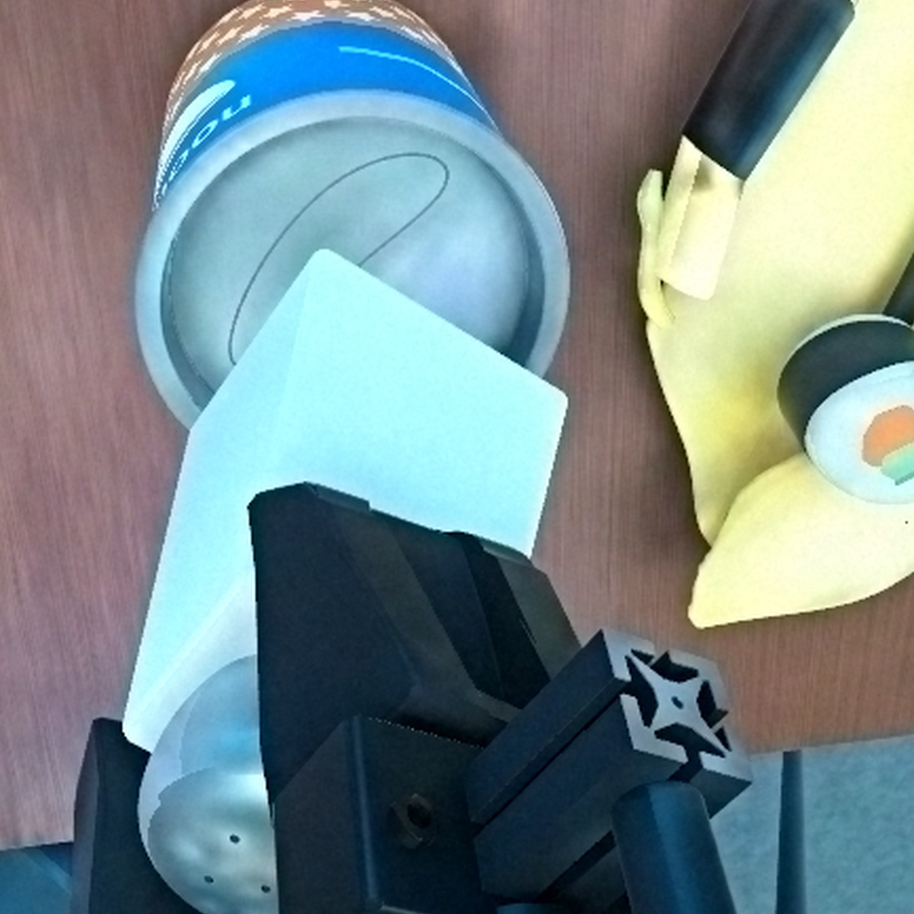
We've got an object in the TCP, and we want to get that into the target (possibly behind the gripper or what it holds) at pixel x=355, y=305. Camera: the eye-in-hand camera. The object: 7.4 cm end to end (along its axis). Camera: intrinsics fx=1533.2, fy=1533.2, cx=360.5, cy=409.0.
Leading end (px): (374, 412)
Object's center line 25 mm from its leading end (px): (345, 536)
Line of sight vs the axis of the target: 26°
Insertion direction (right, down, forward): [-0.11, -0.48, 0.87]
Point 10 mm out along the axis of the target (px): (362, 334)
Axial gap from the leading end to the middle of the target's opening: 41 mm
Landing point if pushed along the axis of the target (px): (342, 282)
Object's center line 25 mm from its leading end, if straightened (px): (401, 518)

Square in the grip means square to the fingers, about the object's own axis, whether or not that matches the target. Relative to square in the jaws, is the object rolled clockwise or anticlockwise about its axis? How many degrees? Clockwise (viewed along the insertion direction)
2° clockwise

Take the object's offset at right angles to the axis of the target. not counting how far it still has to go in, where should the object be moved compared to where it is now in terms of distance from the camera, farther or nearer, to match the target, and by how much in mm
farther, 4 mm

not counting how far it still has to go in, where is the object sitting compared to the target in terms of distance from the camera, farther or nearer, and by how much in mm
nearer, 4 mm

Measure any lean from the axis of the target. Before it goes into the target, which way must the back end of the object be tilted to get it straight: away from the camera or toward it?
The back end must be tilted 3° toward the camera.

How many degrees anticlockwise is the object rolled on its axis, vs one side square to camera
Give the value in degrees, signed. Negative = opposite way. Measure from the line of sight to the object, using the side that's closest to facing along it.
-21
